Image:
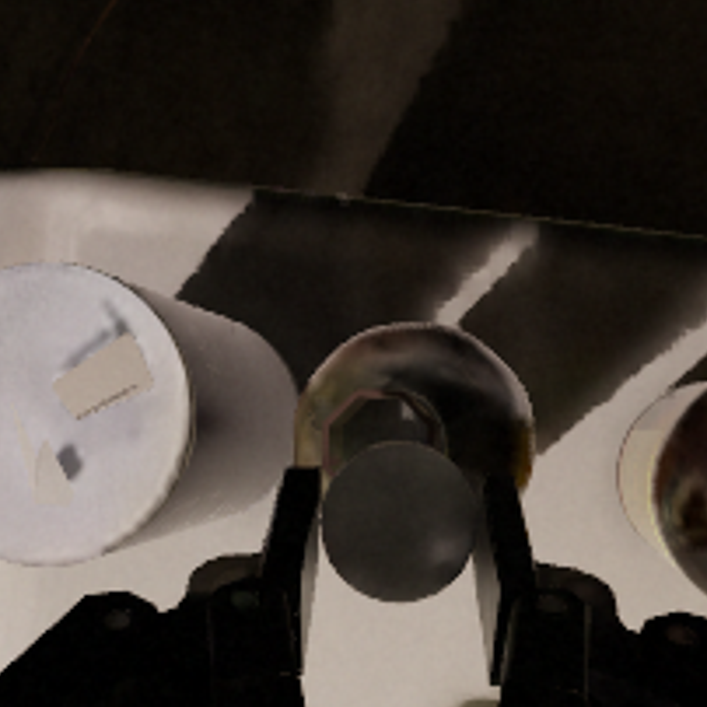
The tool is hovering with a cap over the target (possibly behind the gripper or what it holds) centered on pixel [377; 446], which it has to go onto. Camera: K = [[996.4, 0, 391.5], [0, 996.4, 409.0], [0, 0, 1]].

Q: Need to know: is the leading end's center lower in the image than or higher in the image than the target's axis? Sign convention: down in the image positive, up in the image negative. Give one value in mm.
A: 14.0
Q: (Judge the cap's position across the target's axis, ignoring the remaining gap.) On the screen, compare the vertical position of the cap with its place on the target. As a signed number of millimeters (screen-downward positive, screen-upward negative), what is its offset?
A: +14.0 mm
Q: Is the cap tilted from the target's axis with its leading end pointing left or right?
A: left
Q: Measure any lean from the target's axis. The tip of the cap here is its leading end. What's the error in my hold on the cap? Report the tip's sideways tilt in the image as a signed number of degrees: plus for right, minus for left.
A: -9°
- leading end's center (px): (397, 515)
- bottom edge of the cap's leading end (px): (397, 590)
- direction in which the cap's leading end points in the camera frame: [-0.03, 0.02, 1.00]
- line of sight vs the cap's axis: 5°
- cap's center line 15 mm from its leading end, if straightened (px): (387, 521)
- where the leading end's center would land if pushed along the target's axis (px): (401, 512)
